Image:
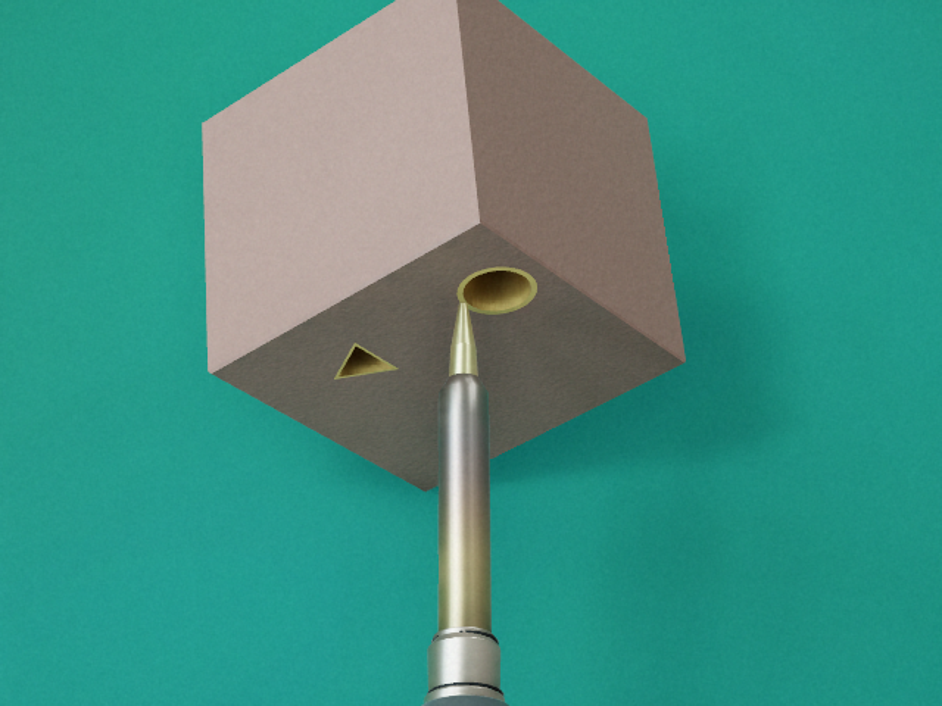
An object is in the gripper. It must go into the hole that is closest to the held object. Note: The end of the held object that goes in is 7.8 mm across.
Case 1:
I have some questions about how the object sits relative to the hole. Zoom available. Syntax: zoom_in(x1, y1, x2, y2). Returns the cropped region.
zoom_in(340, 180, 600, 440)
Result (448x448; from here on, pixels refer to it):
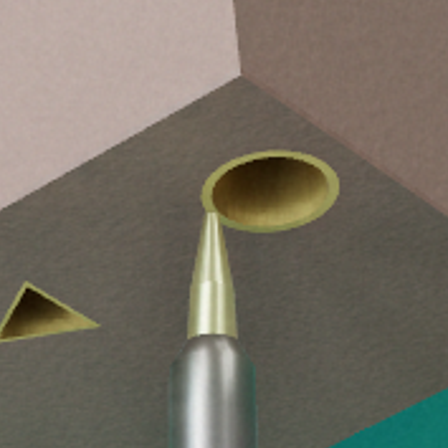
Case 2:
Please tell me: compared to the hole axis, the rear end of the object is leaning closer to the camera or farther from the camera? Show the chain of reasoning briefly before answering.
If it were straight, the object would be seen about 55° from end-on
It's seen about 61° from end-on
Its rear end leans 61 - 55 = 6° farther from the camera, so its leading end points closer to the camera
=> Farther
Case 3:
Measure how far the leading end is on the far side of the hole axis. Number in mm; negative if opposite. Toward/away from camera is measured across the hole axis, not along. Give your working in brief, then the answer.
Leading end at (211, 211), hole at (270, 192)
Gap along the axis ≈ 3.4 mm
Pushed straight in, it lands at (208, 181)
Its miss has a component of 17.3 px closer to the camera
Scale that way ≈ 6.37 px/mm
Offset = 17.3 / 6.37 = 2.7 mm
=> -2.7
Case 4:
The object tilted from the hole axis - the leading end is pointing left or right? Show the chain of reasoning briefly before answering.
Leading end at (211, 211)
10 mm back along its center line: (212, 308)
If it were straight, that would be at (220, 302)
The difference has a component of 9.1 px left
At about 11.16 px/mm, that's 9.1 / 11.16 = 0.8 mm
Its rear end leans asin(0.8 / 10) = 5° that way, so its leading end points right
=> Right
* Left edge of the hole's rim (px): (211, 198)
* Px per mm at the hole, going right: 10.9
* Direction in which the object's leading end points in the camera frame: [-0.01, -0.88, 0.47]
